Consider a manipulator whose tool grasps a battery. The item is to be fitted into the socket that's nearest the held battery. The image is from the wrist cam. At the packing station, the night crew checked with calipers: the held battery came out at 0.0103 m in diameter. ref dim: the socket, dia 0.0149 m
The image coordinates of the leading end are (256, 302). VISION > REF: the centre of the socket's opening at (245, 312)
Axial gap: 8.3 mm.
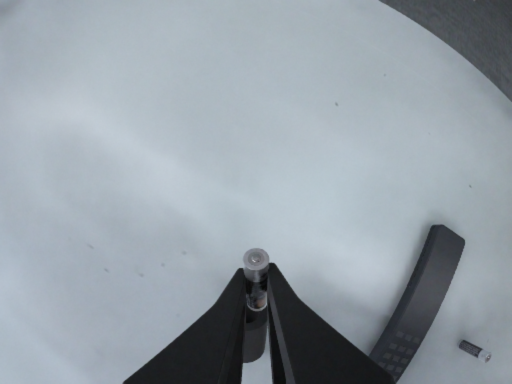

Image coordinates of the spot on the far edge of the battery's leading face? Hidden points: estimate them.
(257, 293)
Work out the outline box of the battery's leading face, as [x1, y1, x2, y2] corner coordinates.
[247, 293, 266, 311]
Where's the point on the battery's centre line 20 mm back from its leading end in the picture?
(256, 285)
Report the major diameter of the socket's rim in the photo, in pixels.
28
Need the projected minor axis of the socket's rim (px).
21
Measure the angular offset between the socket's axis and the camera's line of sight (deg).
37.4
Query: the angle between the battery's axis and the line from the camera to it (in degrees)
22.9
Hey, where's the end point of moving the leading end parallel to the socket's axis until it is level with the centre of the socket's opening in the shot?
(256, 312)
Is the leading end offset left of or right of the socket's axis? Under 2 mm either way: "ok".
right
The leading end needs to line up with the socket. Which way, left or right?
left
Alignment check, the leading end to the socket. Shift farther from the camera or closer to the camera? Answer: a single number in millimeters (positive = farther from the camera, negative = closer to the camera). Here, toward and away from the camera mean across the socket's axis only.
-0.3
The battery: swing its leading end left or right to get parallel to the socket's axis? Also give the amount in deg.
2.4° left
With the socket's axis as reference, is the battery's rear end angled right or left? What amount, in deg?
2.4° left
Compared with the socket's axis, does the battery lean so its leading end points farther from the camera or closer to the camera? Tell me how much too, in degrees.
16.7° farther
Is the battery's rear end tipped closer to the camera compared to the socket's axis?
yes
